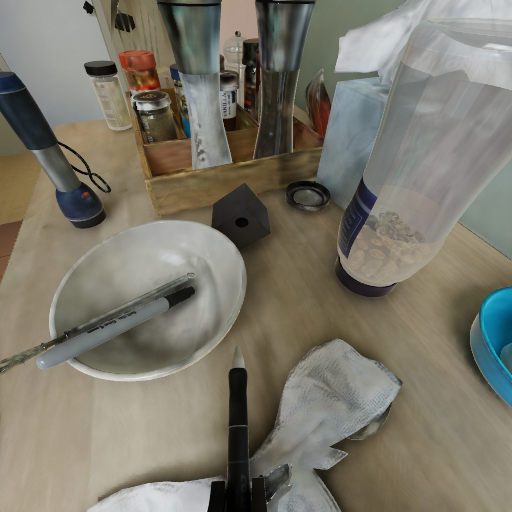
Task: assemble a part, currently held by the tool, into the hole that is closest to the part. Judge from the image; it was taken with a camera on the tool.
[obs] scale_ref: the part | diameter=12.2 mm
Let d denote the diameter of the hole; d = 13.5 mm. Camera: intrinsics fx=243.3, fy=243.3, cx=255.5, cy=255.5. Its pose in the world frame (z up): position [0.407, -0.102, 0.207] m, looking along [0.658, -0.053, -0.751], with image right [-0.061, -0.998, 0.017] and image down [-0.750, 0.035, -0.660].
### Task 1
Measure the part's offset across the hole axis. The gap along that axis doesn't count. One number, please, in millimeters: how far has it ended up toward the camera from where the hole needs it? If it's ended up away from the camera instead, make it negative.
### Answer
-2.6 mm
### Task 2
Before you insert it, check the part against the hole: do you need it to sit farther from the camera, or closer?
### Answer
Closer
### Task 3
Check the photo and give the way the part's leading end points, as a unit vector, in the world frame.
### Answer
[1.00, -0.01, 0.00]
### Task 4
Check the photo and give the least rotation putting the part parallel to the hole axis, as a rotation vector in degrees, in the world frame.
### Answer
[0, 0, 0]
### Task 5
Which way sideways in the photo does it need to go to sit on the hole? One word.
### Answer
right
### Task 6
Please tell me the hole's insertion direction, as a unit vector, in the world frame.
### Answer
[1.00, 0.00, 0.00]
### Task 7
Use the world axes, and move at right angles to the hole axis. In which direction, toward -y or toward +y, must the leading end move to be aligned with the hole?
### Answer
-y
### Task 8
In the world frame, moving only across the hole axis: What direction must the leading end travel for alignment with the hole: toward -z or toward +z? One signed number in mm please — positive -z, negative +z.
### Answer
-2.5
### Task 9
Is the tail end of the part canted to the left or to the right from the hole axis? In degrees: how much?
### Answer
0°
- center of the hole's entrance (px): (241, 222)
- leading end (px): (237, 346)
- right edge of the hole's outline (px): (248, 222)
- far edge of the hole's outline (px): (241, 227)
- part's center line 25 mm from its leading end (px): (238, 387)
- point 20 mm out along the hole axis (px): (242, 236)
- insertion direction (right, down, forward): [-0.06, -0.75, 0.66]
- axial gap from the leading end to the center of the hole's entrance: 125.4 mm
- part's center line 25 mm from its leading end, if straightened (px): (238, 387)
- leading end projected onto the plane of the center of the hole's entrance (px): (236, 224)
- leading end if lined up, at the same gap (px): (246, 344)
